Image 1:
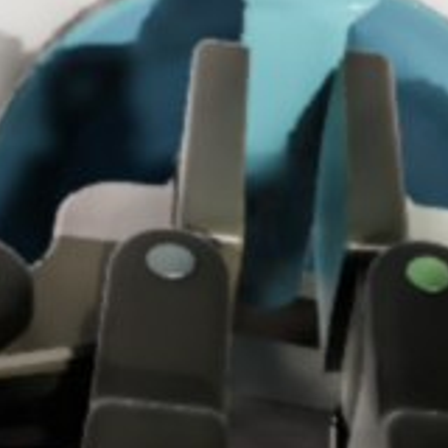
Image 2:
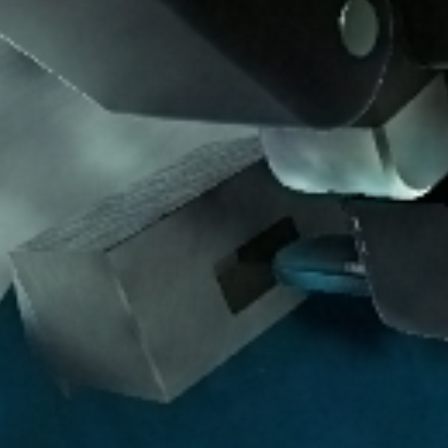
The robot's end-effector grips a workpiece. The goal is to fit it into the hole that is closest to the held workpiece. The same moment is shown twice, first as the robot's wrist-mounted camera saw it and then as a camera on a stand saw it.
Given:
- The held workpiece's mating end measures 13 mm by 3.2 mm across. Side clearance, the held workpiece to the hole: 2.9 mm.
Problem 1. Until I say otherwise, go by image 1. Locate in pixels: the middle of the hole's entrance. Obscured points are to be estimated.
(266, 315)
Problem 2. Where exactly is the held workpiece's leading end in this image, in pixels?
(254, 301)
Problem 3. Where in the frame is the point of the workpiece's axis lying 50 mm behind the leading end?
(293, 36)
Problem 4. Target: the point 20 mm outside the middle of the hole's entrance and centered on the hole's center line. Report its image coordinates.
(282, 233)
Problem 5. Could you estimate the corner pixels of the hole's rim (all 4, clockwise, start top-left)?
(210, 279), (332, 302), (325, 350), (199, 327)
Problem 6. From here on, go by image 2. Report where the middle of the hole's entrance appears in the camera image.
(262, 263)
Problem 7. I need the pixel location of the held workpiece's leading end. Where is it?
(284, 256)
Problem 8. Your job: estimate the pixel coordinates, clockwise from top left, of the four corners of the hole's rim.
(211, 265), (290, 212), (308, 261), (232, 317)
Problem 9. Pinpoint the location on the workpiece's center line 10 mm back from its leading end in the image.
(333, 261)
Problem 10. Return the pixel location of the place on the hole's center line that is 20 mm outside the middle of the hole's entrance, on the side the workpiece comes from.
(358, 263)
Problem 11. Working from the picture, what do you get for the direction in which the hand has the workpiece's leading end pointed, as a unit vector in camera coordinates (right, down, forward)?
[-0.74, 0.04, 0.67]
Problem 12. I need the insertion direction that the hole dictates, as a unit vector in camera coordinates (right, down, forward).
[-0.70, 0.12, 0.70]
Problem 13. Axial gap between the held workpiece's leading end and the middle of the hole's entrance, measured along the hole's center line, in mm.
3 mm
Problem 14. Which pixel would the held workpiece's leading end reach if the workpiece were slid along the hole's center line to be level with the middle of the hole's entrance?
(271, 256)
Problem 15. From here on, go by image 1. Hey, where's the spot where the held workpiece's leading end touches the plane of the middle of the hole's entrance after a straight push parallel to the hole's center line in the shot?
(252, 312)
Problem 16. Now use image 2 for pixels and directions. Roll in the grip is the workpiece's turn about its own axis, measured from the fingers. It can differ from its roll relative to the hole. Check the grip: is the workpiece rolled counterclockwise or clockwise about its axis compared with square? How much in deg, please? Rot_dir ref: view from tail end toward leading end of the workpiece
Clockwise, 7 degrees
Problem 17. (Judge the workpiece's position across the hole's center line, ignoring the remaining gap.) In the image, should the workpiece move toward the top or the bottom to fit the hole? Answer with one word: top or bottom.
bottom
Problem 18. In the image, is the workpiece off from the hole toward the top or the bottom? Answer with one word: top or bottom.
top
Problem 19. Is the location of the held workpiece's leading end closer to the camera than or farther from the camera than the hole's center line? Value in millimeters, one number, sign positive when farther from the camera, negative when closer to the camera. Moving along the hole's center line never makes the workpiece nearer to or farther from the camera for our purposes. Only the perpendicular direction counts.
2
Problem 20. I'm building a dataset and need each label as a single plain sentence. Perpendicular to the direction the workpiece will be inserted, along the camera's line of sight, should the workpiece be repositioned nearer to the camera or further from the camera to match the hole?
It should be repositioned nearer to the camera.
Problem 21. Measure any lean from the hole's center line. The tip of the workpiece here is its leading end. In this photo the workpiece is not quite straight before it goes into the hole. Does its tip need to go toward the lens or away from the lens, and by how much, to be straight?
Away from the lens, 3°
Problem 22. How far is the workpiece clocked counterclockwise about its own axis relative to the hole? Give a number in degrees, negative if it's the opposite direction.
0
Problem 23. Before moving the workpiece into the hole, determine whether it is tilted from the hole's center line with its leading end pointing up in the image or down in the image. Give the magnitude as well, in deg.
Up, 4 degrees
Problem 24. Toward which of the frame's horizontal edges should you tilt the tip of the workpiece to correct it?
Toward the bottom edge
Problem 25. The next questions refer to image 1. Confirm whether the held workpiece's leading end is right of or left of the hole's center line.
Left
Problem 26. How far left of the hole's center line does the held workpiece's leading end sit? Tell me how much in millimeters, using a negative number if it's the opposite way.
2
